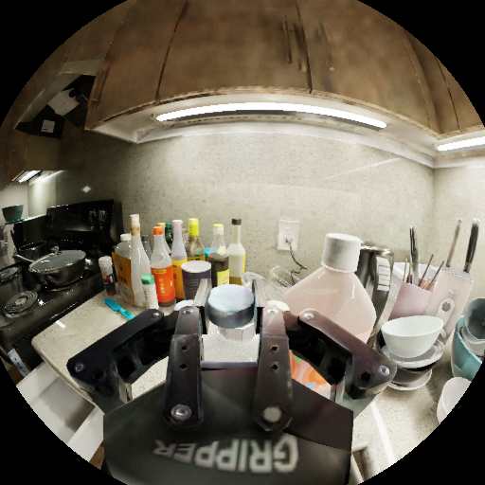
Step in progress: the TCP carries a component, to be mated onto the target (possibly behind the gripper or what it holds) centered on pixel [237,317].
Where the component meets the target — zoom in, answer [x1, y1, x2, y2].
[170, 260, 270, 360]
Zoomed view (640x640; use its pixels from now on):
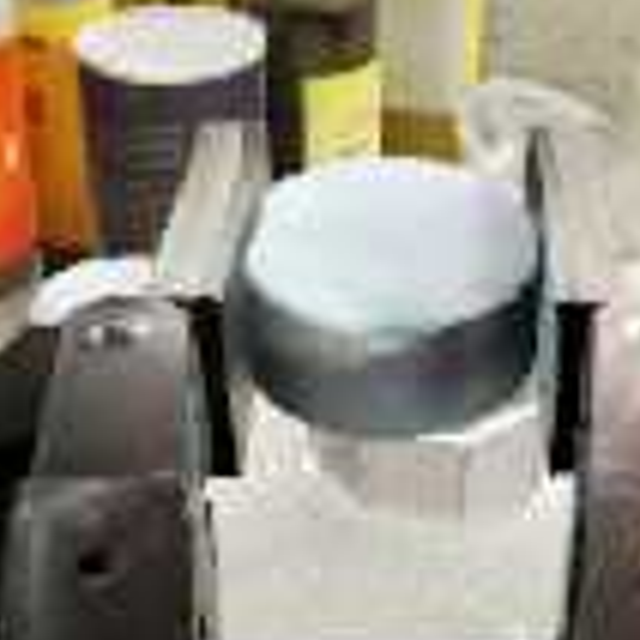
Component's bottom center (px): (387, 340)
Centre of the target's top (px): (432, 367)
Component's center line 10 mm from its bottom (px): (387, 267)
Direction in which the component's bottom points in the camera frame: [-0.03, 0.95, 0.31]
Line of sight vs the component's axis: 50 degrees
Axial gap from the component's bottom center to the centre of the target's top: 2.1 mm
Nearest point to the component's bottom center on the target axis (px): (432, 352)
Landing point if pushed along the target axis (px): (387, 355)
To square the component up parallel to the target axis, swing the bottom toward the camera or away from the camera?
Toward
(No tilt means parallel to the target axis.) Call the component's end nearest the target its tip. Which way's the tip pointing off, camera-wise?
Away from the camera.
